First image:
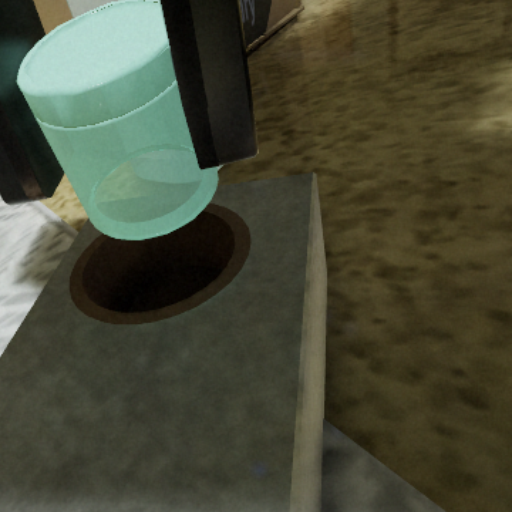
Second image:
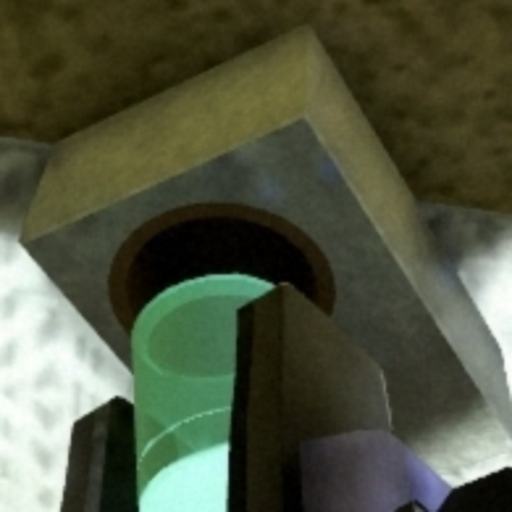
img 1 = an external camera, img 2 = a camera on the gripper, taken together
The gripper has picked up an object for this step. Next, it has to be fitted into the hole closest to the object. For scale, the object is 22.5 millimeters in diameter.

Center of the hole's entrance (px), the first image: (154, 255)
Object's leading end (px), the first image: (150, 190)
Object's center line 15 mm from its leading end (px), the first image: (121, 112)
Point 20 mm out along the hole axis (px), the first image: (115, 155)
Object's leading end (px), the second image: (215, 328)
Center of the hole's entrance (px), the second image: (222, 293)
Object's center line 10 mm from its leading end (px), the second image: (222, 389)
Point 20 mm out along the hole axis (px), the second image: (210, 397)
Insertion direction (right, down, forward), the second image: [-0.01, -0.52, 0.86]
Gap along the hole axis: 11.3 mm
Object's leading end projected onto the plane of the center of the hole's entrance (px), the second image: (221, 273)
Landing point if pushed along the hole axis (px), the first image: (169, 243)
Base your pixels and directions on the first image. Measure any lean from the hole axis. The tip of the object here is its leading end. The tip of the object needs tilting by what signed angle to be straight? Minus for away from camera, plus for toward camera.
+12°
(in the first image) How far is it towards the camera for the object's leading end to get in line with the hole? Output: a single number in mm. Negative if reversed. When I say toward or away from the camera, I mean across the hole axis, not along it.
2.0
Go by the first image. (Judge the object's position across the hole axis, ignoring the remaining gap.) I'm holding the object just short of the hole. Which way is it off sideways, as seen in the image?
Right.
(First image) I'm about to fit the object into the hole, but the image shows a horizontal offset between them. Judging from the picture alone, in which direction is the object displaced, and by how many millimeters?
Right, 3.2 mm.
